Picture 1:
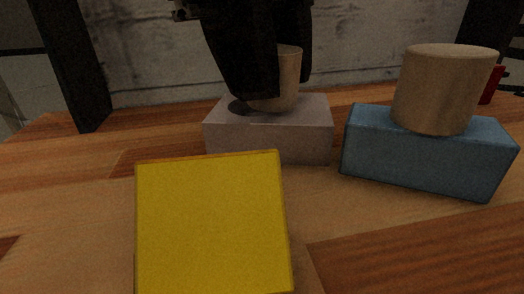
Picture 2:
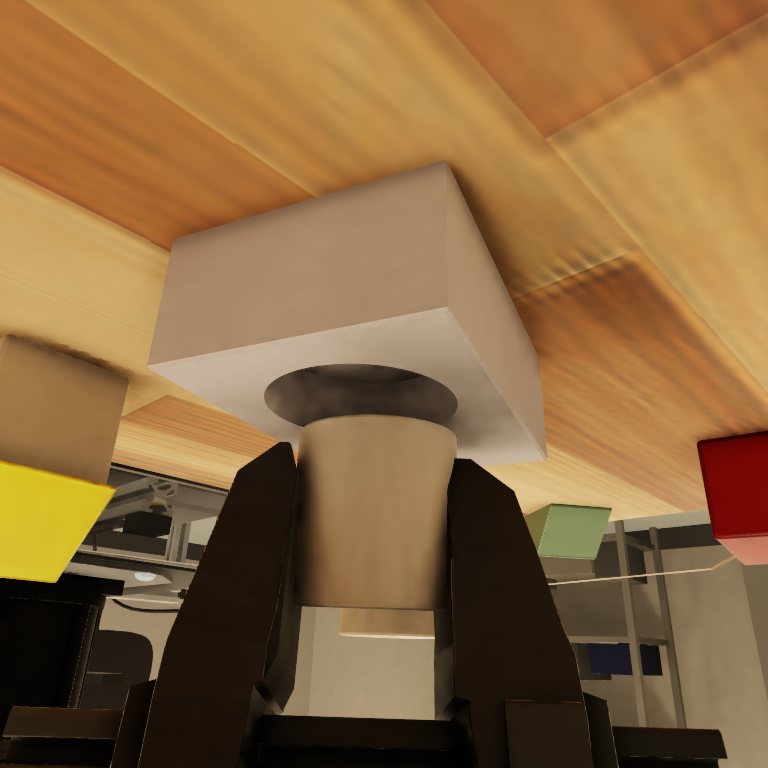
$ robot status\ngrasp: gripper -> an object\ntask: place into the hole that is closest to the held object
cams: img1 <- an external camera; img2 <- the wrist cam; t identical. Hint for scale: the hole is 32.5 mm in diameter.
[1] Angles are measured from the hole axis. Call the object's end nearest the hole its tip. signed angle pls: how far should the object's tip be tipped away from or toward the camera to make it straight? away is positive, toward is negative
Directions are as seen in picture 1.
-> -2°
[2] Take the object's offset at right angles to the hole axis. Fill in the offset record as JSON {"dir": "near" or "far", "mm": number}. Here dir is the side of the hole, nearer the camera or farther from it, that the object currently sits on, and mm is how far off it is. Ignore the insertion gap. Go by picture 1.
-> {"dir": "near", "mm": 2.5}
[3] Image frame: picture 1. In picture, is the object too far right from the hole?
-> Yes
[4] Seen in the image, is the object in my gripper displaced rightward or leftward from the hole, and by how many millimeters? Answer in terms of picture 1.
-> Rightward, 9.3 mm
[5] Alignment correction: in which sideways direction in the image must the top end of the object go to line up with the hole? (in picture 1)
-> Left
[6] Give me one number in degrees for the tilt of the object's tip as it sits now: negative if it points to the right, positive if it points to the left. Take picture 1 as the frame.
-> +3°
